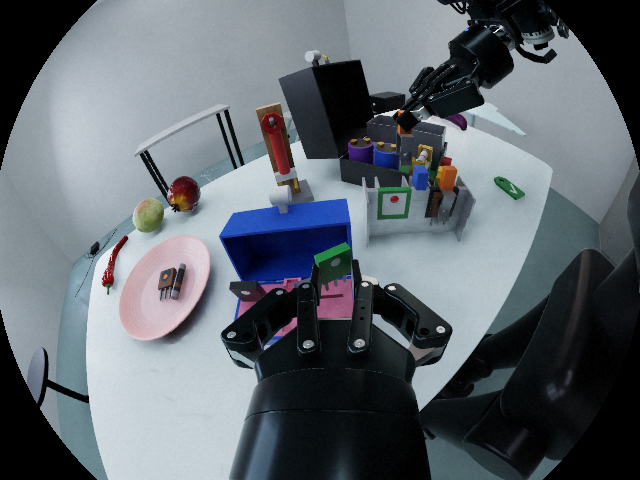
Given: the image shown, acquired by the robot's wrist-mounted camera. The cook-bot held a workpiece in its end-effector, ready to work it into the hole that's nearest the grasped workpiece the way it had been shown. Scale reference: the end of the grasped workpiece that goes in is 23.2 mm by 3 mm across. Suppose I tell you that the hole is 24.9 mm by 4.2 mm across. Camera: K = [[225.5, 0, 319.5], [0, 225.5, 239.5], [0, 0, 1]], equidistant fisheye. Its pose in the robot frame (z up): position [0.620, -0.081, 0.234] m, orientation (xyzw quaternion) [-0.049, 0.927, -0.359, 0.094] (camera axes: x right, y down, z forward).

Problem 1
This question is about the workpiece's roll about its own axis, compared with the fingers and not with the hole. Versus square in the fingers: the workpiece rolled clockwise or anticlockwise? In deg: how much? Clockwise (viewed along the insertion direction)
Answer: anticlockwise, 27.0°

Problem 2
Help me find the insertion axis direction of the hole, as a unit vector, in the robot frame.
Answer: [0.00, 0.00, -1.00]

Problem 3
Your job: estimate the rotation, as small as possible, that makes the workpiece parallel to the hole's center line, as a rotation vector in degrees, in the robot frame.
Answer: [-1, 1, 0]

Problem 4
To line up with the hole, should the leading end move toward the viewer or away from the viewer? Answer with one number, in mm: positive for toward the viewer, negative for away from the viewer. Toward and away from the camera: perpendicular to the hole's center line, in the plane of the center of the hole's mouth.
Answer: +1.1

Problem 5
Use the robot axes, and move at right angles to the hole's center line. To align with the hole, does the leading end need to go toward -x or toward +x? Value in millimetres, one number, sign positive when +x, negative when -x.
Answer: +5.8

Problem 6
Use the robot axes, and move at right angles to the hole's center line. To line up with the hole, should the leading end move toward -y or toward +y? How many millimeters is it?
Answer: +y, 2.8 mm

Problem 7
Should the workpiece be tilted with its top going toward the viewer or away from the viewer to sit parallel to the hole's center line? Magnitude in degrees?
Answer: toward, 0.8°

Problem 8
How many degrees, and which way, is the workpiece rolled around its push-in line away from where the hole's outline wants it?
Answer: 25.2° counterclockwise.

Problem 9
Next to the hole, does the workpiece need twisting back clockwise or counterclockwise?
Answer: clockwise

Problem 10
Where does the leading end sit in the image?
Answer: x=336, y=286

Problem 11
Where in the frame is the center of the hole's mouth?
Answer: x=331, y=296

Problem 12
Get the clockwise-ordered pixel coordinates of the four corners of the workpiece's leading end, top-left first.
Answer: x=326, y=290, x=345, y=281, x=346, y=282, x=327, y=291

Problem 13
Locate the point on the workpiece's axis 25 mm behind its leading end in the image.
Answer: x=334, y=272

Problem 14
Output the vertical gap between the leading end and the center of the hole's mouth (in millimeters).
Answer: 16.5 mm

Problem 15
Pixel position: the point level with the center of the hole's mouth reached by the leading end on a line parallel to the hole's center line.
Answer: x=337, y=294

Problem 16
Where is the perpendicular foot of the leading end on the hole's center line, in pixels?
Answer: x=330, y=288
